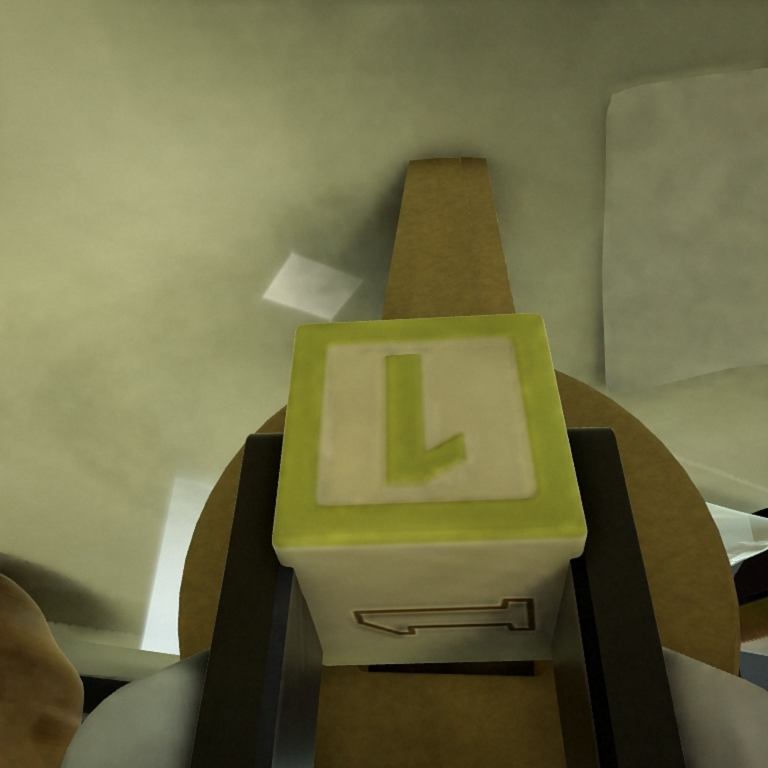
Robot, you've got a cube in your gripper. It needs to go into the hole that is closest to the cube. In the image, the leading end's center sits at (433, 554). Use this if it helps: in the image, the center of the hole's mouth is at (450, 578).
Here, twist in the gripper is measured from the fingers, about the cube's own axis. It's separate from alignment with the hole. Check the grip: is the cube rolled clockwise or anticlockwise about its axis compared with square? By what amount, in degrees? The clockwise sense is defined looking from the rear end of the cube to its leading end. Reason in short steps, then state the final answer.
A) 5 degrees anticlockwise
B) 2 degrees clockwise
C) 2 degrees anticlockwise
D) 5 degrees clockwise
Across its leading end, its midline runs from (325, 558) to (543, 550)
Square in the fingers, that would run from (325, 555) to (543, 553)
So it's rolled about 2° anticlockwise
Answer: C

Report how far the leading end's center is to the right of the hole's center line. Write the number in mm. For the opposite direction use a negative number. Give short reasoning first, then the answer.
Leading end at (433, 554), hole at (450, 578)
Gap along the axis ≈ 34.9 mm
Pushed straight in, it lands at (437, 619)
Its miss has a component of 14.0 px to the left
Scale that way ≈ 5.69 px/mm
Offset = 14.0 / 5.69 = 2.5 mm
Answer: -2.5

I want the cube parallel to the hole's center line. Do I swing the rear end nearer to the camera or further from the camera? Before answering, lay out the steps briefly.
Leading end at (433, 554)
30 mm back along its center line: (427, 410)
If it were straight, that would be at (428, 458)
The difference has a component of 49.9 px further from the camera
At about 8.66 px/mm, that's 49.9 / 8.66 = 5.8 mm
Its rear end leans asin(5.8 / 30) = 11° that way, so its leading end points nearer to the camera
Answer: Nearer

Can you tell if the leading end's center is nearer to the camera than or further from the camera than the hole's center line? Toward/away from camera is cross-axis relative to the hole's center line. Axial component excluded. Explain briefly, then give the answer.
Leading end at (433, 554), hole at (450, 578)
Gap along the axis ≈ 34.9 mm
Pushed straight in, it lands at (437, 619)
Its miss has a component of 40.9 px nearer to the camera
Scale that way ≈ 5.7 px/mm
Offset = 40.9 / 5.7 = 7.2 mm
Answer: Nearer

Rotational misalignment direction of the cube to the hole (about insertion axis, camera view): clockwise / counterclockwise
counterclockwise

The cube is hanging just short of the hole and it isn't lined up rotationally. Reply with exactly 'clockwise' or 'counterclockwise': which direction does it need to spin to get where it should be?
clockwise

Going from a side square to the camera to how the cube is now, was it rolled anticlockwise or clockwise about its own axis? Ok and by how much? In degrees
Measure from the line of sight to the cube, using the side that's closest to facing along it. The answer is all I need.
Anticlockwise, 1 degree
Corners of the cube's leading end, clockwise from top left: (330, 467), (528, 459), (561, 662), (319, 669)
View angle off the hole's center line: 17 degrees
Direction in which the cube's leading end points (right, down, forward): [0.07, 0.67, 0.74]
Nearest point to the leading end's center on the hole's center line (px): (450, 504)
